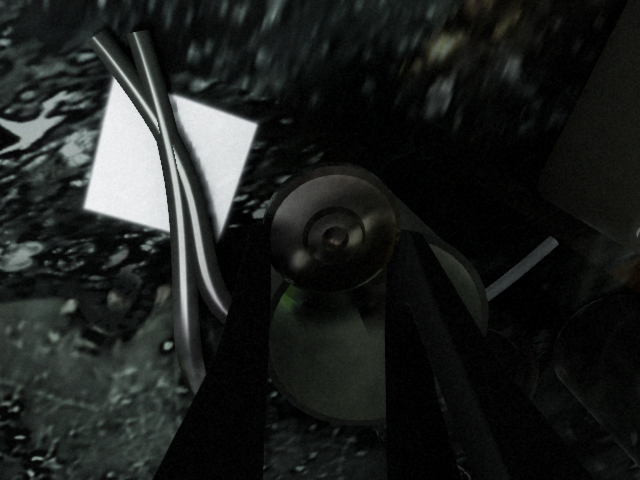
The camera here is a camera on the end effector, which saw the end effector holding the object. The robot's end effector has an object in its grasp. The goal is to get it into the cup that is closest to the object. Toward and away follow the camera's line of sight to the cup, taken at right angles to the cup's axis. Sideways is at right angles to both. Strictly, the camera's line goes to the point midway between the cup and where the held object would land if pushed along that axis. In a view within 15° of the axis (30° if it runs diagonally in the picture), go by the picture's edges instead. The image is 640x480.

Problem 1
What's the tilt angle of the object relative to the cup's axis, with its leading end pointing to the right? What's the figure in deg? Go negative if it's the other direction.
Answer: +0.3

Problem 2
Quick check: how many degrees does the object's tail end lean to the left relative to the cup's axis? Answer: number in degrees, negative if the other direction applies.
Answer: +0.3

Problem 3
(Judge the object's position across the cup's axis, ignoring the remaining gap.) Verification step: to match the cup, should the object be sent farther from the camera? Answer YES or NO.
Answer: YES

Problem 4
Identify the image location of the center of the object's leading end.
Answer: (330, 226)

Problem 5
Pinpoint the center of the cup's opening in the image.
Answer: (377, 336)

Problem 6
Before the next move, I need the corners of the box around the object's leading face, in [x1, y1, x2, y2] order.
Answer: [262, 160, 395, 285]

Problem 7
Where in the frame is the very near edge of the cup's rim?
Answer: (339, 246)

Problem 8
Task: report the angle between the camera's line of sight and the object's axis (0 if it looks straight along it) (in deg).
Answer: 25.0°

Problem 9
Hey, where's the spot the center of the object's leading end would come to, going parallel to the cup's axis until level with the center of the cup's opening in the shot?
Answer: (329, 225)

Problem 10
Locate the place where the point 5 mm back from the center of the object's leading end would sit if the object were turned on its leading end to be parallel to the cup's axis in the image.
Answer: (333, 235)
